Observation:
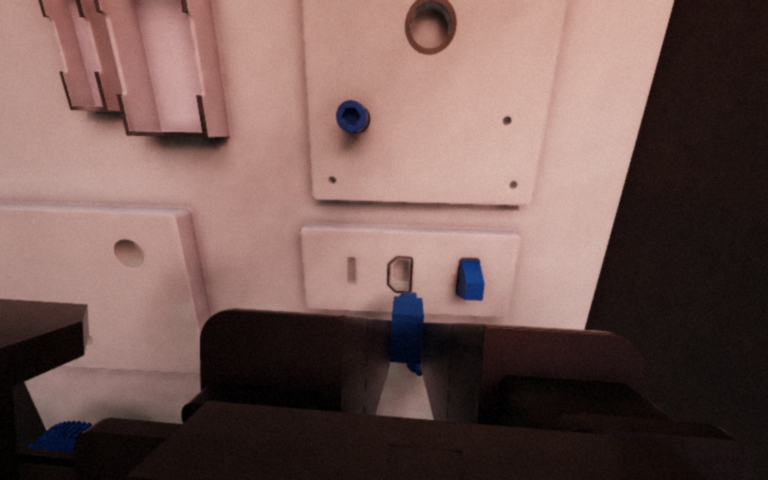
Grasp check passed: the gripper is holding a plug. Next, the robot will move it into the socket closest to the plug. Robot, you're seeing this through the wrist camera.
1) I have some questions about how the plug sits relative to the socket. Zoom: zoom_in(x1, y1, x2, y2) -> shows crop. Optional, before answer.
zoom_in(330, 230, 460, 360)
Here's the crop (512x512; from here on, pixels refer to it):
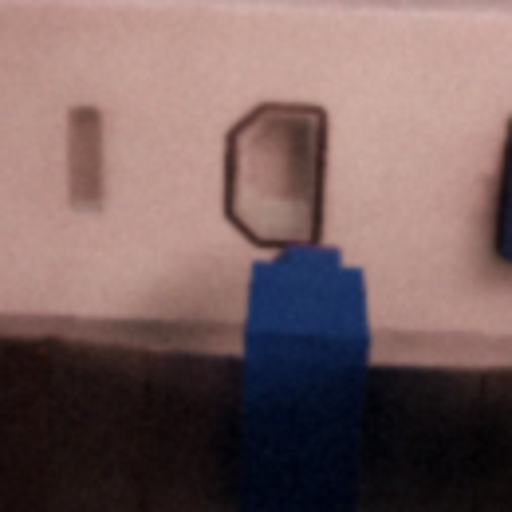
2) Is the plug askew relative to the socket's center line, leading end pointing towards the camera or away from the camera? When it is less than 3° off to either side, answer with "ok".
Away
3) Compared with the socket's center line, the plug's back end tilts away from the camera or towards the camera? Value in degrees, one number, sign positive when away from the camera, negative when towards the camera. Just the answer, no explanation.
-5
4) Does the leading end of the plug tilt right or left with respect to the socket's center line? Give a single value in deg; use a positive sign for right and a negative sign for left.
1
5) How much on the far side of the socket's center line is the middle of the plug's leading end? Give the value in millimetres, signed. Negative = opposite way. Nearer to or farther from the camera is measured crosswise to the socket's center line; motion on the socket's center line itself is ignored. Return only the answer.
4
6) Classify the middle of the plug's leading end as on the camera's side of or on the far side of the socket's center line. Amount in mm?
Far side, 4 mm
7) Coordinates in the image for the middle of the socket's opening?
(274, 177)
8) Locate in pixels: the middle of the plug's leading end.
(303, 308)
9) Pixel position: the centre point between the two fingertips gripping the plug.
(307, 398)
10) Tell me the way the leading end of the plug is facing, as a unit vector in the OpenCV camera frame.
[0.08, -0.25, 0.97]
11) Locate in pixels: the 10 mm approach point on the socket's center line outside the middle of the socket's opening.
(273, 210)
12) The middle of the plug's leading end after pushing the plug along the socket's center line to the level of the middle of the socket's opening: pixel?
(299, 200)
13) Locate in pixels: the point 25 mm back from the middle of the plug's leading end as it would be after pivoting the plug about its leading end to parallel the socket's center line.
(306, 443)
